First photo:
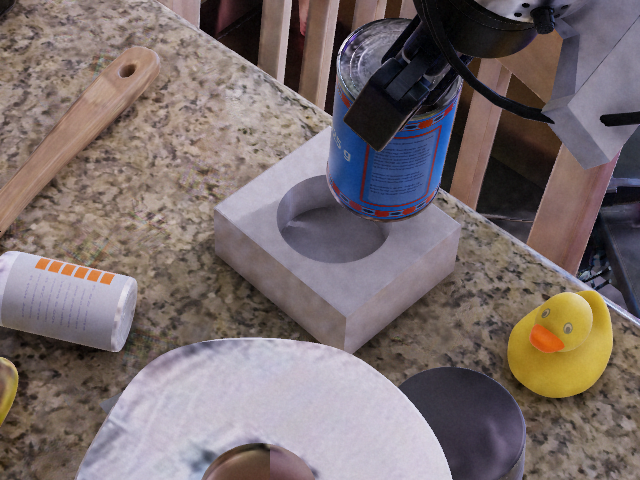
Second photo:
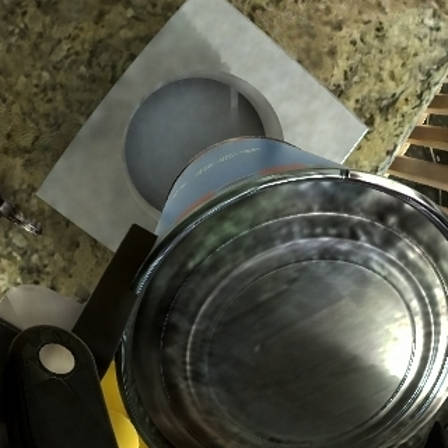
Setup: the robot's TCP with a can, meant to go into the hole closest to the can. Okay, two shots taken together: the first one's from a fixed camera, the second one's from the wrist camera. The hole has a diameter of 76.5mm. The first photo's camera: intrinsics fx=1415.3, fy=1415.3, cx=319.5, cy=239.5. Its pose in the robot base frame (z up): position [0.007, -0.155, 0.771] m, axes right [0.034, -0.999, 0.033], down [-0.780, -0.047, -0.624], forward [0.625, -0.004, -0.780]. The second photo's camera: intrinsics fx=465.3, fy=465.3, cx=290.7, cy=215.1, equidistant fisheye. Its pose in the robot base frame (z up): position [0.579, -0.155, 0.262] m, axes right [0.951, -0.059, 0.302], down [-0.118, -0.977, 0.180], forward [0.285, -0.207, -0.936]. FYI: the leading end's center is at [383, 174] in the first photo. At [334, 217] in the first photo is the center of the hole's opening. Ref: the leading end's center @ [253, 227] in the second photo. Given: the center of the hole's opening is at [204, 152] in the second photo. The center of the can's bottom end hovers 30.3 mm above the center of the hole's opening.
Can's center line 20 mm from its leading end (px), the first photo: [386, 156]
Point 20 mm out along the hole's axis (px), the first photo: [335, 198]
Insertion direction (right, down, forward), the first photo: [-0.03, 0.62, 0.78]
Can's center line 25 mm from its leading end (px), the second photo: [260, 244]
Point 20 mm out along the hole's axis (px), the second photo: [210, 155]
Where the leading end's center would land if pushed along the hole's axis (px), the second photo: [238, 214]
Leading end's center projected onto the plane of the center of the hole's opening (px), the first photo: [380, 204]

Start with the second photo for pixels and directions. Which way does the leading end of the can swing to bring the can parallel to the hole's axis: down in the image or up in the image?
Down

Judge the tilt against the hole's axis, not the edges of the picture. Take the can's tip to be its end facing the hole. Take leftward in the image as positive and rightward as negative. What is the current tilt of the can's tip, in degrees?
-7°

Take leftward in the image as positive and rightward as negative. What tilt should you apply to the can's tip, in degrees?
7°

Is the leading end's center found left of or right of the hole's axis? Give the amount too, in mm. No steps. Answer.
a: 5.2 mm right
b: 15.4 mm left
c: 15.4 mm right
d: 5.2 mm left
c

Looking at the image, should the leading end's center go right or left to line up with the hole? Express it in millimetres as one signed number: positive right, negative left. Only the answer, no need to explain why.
-15.4

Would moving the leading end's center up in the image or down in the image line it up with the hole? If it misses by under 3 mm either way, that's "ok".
Up
